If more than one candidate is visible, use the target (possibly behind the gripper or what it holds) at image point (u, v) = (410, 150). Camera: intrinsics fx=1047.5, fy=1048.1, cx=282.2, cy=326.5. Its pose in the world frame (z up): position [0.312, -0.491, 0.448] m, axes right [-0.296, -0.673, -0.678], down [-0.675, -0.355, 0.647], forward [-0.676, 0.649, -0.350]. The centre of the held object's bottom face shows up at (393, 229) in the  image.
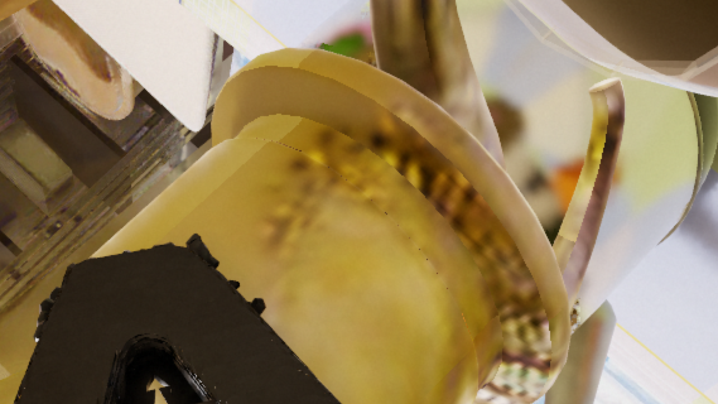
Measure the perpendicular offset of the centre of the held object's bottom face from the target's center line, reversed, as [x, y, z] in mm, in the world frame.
[5.0, 4.6, 0.0]
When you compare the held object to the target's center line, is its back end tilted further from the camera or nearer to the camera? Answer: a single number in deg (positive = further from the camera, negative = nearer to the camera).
-1
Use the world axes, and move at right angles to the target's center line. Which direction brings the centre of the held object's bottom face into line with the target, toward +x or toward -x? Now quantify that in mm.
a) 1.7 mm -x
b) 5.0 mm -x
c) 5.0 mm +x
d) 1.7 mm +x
c
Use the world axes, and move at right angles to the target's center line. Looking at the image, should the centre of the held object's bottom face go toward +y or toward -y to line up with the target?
+y
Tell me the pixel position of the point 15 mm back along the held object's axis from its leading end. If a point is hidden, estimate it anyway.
(326, 293)
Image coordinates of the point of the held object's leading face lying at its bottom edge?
(537, 384)
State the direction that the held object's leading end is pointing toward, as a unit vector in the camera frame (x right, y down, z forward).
[0.67, -0.64, 0.37]
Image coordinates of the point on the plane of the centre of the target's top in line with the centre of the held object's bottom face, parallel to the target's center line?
(440, 184)
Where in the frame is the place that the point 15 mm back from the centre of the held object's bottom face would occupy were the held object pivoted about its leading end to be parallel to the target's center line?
(325, 294)
